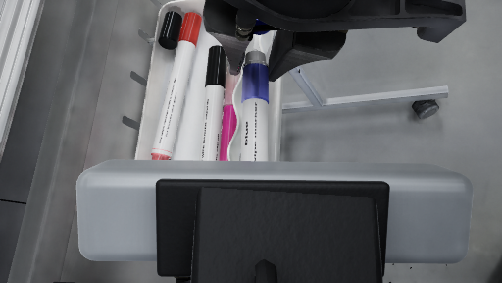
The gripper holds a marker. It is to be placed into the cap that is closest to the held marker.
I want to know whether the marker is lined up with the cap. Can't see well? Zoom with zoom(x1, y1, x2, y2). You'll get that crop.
zoom(180, 0, 310, 130)
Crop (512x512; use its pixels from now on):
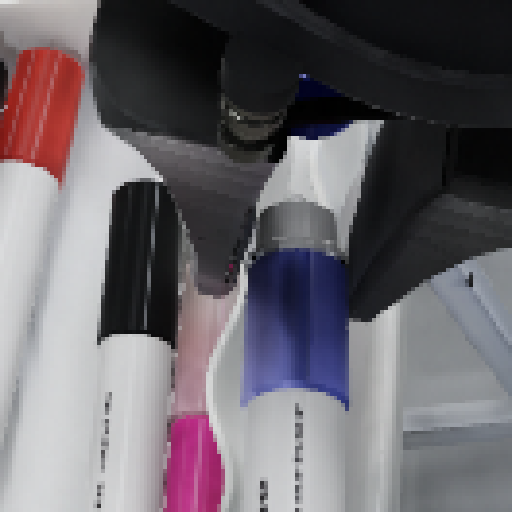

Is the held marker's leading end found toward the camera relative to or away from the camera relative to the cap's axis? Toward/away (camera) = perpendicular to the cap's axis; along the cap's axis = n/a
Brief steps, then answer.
Leading end at (297, 196), cap at (309, 109)
Gap along the axis ≈ 22.0 mm
Pushed straight in, it lands at (308, 96)
Its miss has a component of 12.7 px toward the camera
Scale that way ≈ 4.07 px/mm
Offset = 12.7 / 4.07 = 3.1 mm
Answer: Toward

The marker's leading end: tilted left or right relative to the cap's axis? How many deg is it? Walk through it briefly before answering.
Leading end at (297, 196)
50 mm back along its center line: (293, 474)
If it were straight, that would be at (266, 456)
The difference has a component of 28.4 px right
At about 6.45 px/mm, that's 28.4 / 6.45 = 4.4 mm
Its rear end leans asin(4.4 / 50) = 5° that way, so its leading end points left
Answer: Left, 5°

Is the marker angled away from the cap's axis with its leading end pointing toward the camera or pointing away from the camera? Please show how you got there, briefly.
Leading end at (297, 196)
50 mm back along its center line: (293, 474)
If it were straight, that would be at (266, 456)
The difference has a component of 18.3 px away from the camera
At about 3.09 px/mm, that's 18.3 / 3.09 = 5.9 mm
Its rear end leans asin(5.9 / 50) = 7° that way, so its leading end points toward the camera
Answer: Toward

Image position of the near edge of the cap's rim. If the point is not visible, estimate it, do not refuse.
(312, 78)

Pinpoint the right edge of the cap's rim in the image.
(350, 114)

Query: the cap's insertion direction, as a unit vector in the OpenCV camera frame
[0.10, -0.90, 0.42]

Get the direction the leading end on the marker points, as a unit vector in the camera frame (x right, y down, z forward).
[0.02, -0.95, 0.30]

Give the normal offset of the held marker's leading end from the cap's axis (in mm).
3.1 mm
